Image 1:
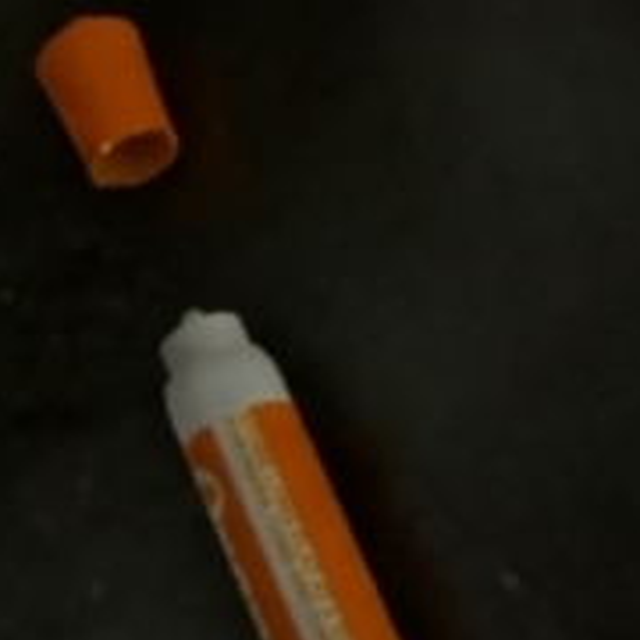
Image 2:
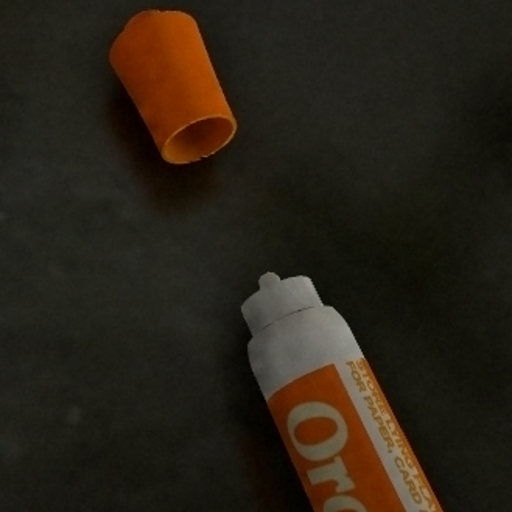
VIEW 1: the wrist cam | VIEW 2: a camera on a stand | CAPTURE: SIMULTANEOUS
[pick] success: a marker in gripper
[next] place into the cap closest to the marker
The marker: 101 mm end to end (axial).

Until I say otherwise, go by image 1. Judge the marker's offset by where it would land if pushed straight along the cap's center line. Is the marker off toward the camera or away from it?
toward
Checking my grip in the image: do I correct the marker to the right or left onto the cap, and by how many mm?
Right, 1.6 mm
